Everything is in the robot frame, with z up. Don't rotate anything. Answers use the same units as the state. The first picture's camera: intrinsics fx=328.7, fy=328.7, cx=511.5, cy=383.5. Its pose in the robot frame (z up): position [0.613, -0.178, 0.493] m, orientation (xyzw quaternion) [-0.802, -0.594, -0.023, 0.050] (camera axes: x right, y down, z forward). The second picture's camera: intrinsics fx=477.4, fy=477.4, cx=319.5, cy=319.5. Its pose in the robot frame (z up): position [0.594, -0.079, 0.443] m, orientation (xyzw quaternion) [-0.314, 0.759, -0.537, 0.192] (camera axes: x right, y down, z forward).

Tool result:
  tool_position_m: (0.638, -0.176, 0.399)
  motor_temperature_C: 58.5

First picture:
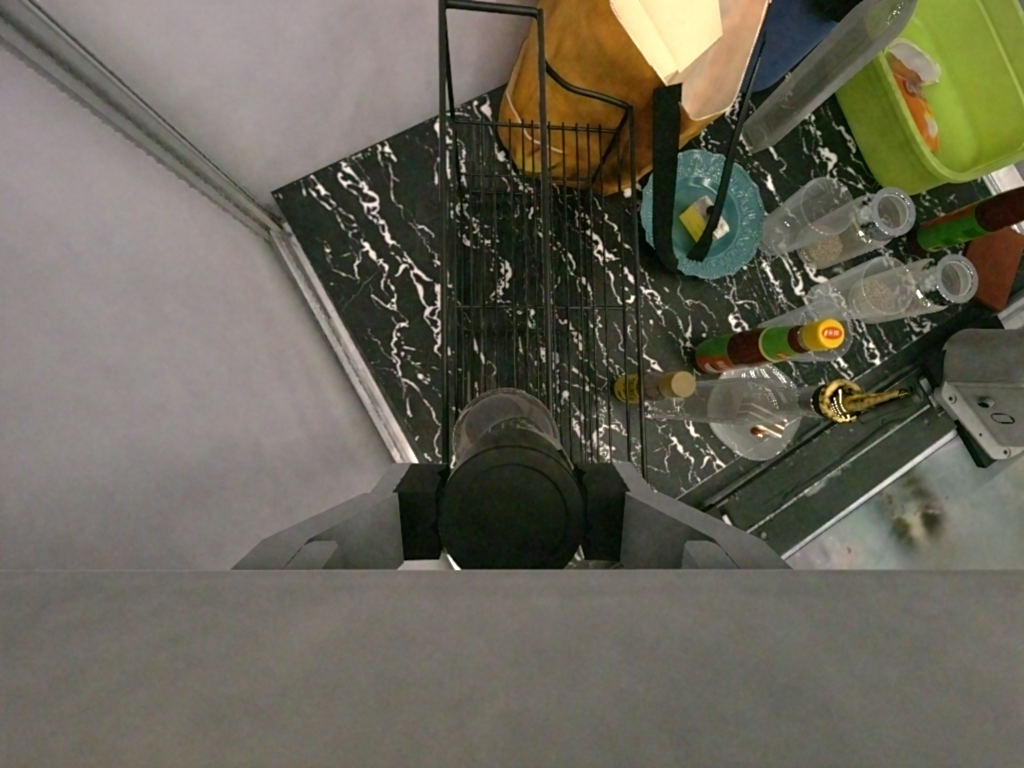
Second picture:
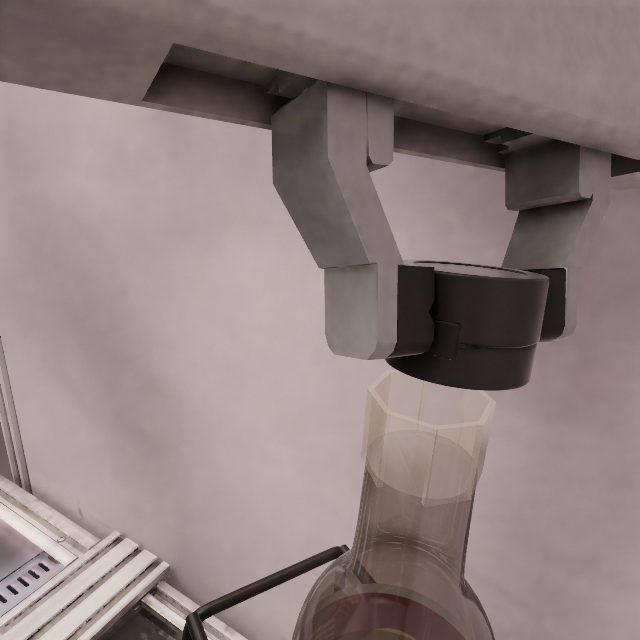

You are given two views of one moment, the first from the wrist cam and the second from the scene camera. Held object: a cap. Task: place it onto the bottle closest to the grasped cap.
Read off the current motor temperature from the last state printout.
58.5 C

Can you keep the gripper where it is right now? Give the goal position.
(0.638, -0.176, 0.399)
